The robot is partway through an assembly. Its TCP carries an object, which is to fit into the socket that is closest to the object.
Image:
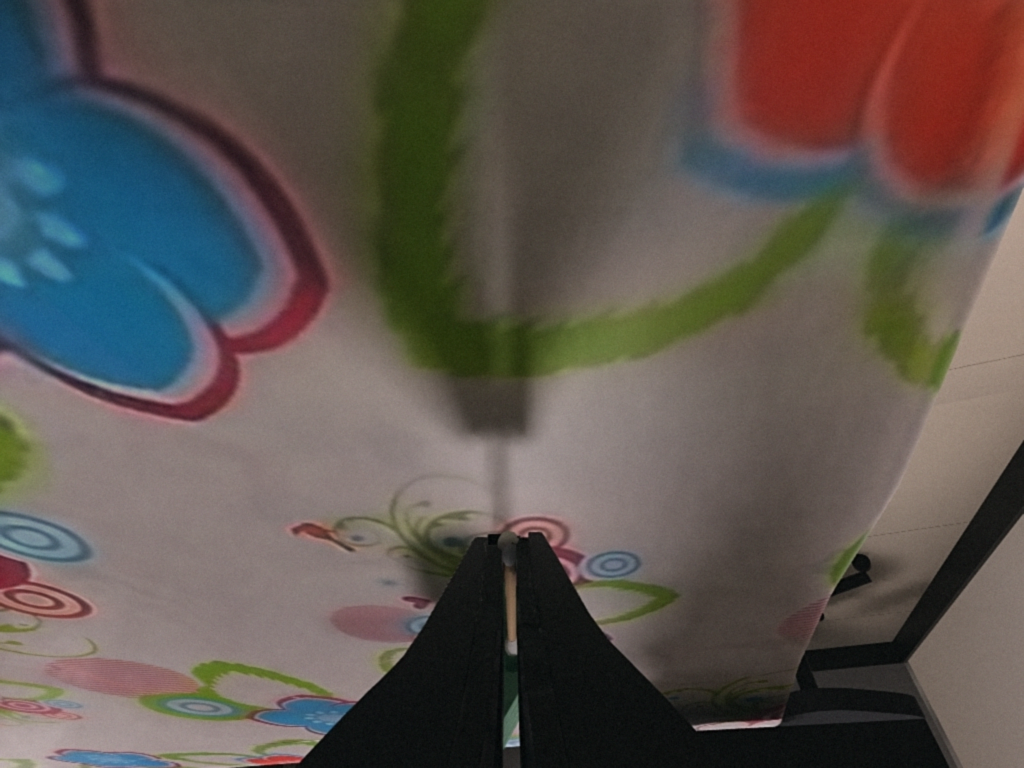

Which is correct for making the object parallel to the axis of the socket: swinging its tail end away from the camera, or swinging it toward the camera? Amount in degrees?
Away, 1.3 degrees
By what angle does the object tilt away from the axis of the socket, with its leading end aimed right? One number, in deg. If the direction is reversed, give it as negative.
1.1
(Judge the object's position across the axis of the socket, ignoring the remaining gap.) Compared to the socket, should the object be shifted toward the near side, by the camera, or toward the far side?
Toward the near side, 2.4 mm.
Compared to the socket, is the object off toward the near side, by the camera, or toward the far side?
Toward the far side, 2.4 mm.
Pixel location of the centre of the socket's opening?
[512, 661]
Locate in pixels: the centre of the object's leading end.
[512, 651]
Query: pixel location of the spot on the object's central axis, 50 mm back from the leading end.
[510, 574]
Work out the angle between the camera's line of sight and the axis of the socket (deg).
15.6 degrees
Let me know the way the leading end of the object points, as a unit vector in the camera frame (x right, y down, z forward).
[0.01, 0.69, 0.73]
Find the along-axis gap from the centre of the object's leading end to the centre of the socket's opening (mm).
0.7 mm
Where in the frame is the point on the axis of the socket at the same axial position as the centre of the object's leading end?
[512, 661]
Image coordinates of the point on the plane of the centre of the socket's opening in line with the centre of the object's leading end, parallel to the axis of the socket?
[512, 652]
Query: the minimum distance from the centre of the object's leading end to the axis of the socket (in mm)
2.4 mm
